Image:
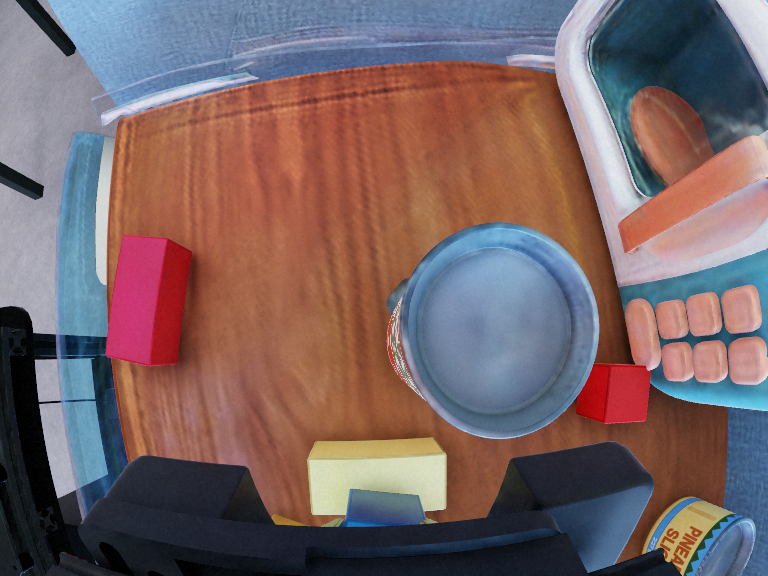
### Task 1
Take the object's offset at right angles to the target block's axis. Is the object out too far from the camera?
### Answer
Yes
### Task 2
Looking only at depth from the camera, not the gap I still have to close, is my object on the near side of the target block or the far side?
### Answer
It's on the far side.
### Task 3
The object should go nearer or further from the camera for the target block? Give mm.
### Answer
Nearer, 13.4 mm.
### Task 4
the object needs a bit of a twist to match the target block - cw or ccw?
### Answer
ccw
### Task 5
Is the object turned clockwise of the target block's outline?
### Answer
Yes.
